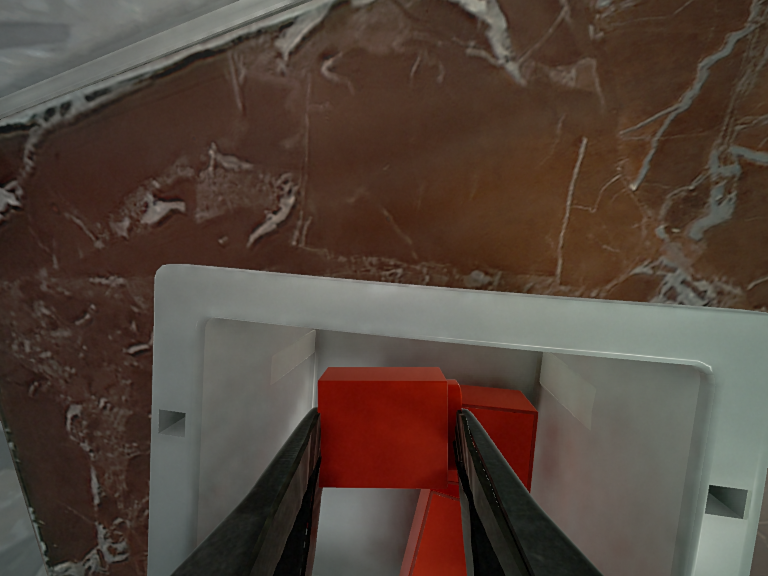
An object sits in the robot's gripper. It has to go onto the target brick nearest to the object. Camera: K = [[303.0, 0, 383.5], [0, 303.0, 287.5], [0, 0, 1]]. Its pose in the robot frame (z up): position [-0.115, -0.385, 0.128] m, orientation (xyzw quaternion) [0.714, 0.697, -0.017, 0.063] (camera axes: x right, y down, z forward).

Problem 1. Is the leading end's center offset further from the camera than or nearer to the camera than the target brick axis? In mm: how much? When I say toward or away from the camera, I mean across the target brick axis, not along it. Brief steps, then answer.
Leading end at (383, 412), target brick at (466, 446)
Gap along the axis ≈ 10.3 mm
Pushed straight on, it lands at (386, 399)
Its miss has a component of 46.4 px nearer to the camera
Scale that way ≈ 2.59 px/mm
Offset = 46.4 / 2.59 = 17.9 mm
Answer: 17.9 mm nearer

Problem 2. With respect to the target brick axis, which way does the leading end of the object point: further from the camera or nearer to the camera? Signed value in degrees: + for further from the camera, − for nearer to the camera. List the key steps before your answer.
Leading end at (383, 412)
10 mm back along its center line: (383, 426)
If it were straight, that would be at (380, 427)
The difference has a component of 1.5 px nearer to the camera
At about 3.11 px/mm, that's 1.5 / 3.11 = 0.5 mm
Its tail end leans asin(0.5 / 10) = 3° that way, so its leading end points further from the camera
Answer: 3

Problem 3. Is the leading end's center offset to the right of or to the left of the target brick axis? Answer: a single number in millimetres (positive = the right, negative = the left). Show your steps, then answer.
Leading end at (383, 412), target brick at (466, 446)
Gap along the axis ≈ 10.3 mm
Pushed straight on, it lands at (386, 399)
Its miss has a component of 77.5 px to the left
Scale that way ≈ 2.69 px/mm
Offset = 77.5 / 2.69 = 28.8 mm
Answer: -28.8

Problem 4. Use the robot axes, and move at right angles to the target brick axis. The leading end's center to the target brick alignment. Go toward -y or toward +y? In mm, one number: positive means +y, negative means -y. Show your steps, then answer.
Move to the right ≈ 28.8 mm, along [-0.03, 1.00, 0.00]
Move further from the camera ≈ 17.9 mm, along [1.00, 0.03, 0.00]
y: 28.8 × 1.0 + 17.9 × 0.03 = 29.3 mm
Answer: 29.3

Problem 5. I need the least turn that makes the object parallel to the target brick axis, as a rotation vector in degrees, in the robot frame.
[5, 3, 0]

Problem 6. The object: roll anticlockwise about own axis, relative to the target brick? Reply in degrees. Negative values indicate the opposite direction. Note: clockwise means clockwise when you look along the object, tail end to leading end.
4

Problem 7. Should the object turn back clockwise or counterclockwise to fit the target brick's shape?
clockwise

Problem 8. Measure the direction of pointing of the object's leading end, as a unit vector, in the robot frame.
[0.05, -0.09, -0.99]

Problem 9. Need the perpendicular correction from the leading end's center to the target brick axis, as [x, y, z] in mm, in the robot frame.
[17.0, 29.4, 0.0]

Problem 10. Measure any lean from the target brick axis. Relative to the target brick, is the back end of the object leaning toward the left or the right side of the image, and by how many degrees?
Toward the right side, 5 degrees

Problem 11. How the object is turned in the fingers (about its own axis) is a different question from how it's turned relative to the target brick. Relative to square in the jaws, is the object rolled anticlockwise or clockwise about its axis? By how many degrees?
1° clockwise
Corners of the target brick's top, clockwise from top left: (404, 396), (539, 411), (530, 496), (399, 478)
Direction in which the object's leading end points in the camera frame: [0.03, -0.01, 1.00]
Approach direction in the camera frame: [0.11, -0.07, 0.99]
